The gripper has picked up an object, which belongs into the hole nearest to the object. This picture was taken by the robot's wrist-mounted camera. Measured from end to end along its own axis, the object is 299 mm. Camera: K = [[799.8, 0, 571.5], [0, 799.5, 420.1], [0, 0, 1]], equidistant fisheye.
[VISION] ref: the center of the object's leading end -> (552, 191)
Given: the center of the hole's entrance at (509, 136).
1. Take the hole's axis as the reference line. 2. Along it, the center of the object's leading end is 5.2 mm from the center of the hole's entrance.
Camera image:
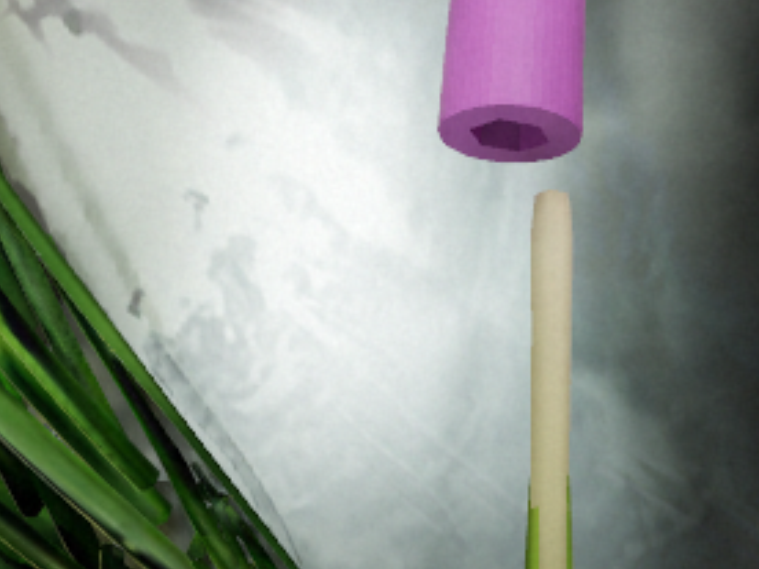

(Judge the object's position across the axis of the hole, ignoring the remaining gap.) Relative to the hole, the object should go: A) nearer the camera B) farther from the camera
A
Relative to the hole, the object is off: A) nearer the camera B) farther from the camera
B
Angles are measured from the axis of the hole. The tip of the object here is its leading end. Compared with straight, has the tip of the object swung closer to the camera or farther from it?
farther
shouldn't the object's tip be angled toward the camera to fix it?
yes
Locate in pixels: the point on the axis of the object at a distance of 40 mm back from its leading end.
(550, 434)
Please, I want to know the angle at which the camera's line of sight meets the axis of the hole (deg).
65.5°
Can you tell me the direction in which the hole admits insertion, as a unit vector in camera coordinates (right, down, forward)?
[0.02, -1.00, 0.08]
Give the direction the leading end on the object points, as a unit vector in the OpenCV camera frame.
[0.00, -0.98, 0.22]
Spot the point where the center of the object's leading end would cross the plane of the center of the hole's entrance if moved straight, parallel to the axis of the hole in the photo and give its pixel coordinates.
(553, 162)
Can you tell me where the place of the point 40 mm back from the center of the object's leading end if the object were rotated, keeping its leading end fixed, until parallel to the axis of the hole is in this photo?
(545, 439)
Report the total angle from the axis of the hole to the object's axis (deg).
8.5°
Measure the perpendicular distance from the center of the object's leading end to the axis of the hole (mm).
12.0 mm
